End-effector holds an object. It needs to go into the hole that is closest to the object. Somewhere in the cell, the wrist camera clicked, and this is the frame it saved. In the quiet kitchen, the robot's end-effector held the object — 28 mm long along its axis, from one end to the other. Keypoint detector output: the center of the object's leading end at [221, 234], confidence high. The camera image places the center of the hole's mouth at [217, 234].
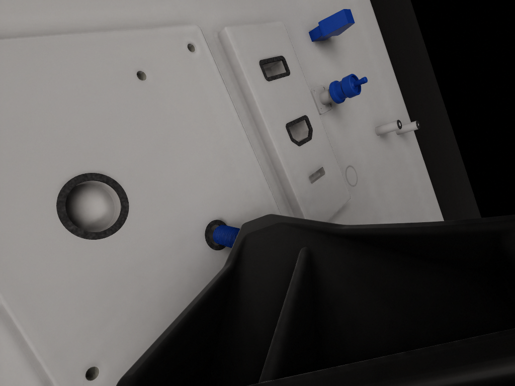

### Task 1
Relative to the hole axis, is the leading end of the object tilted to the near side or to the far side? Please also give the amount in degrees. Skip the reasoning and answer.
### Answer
Far side, 3°
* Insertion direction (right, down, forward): [-0.67, 0.16, 0.73]
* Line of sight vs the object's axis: 35°
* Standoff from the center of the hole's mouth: 2.4 mm
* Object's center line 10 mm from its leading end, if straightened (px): [236, 232]
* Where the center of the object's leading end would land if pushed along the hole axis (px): [217, 234]
